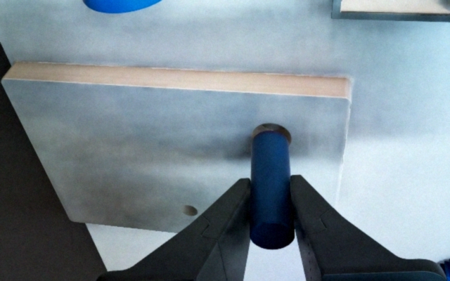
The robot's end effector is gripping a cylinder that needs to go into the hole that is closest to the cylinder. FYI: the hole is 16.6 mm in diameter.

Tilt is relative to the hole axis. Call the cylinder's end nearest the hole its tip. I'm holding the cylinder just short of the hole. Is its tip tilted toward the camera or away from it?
Away from the camera.
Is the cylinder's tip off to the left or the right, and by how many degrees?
The left, 7°
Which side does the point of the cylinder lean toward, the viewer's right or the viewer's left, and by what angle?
The viewer's left, 7°
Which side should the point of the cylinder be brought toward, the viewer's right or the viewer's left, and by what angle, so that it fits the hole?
The viewer's right, 7°
